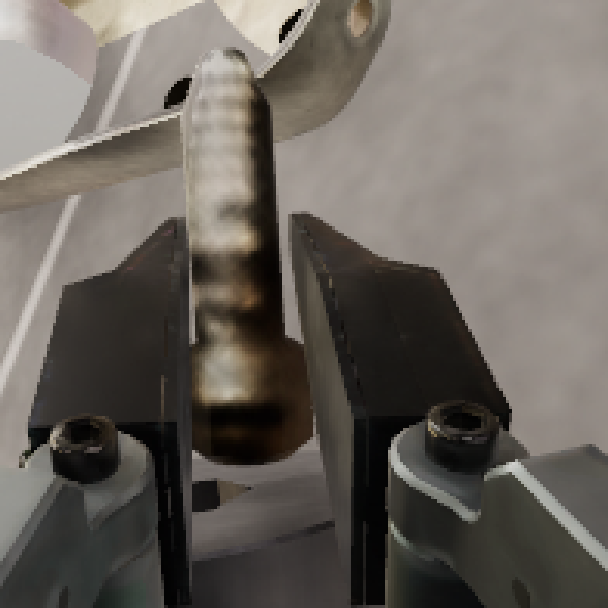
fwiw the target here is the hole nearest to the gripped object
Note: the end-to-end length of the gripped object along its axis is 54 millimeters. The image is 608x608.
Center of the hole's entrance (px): (174, 498)
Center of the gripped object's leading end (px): (248, 457)
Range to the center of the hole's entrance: 13.7 cm
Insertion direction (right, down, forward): [0.16, 0.99, -0.02]
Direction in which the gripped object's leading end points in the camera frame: [0.07, 0.99, 0.07]
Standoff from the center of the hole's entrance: 4.3 mm
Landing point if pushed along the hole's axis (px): (253, 488)
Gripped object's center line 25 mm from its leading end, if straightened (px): (218, 275)
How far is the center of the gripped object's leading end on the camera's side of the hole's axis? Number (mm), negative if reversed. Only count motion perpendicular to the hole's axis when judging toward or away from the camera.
1.3
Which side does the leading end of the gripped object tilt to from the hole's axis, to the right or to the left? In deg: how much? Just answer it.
5 degrees left
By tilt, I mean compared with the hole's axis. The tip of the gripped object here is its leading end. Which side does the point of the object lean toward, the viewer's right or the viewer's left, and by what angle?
The viewer's left, 5°
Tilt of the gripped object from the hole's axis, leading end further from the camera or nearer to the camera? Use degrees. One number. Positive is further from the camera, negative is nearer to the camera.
5
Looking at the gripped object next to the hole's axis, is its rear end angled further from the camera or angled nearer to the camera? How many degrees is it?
5 degrees nearer
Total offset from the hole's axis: 10.9 mm
